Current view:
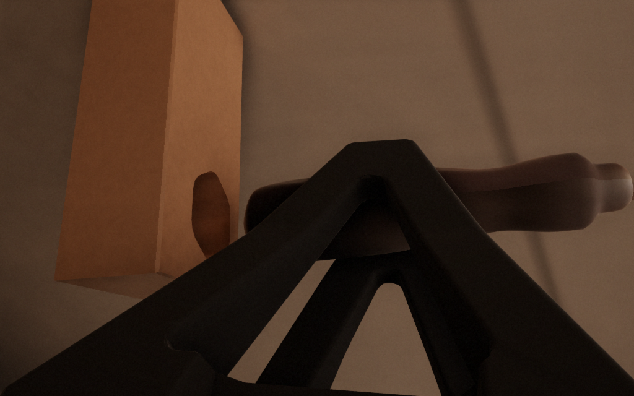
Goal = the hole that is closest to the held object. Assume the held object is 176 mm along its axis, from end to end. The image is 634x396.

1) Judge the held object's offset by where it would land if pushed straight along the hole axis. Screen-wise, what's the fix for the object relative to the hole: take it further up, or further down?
Take it further up on the screen.
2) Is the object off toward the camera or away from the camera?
away from the camera
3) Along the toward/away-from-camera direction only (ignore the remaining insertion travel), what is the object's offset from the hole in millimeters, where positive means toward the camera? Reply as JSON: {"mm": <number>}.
{"mm": -4}
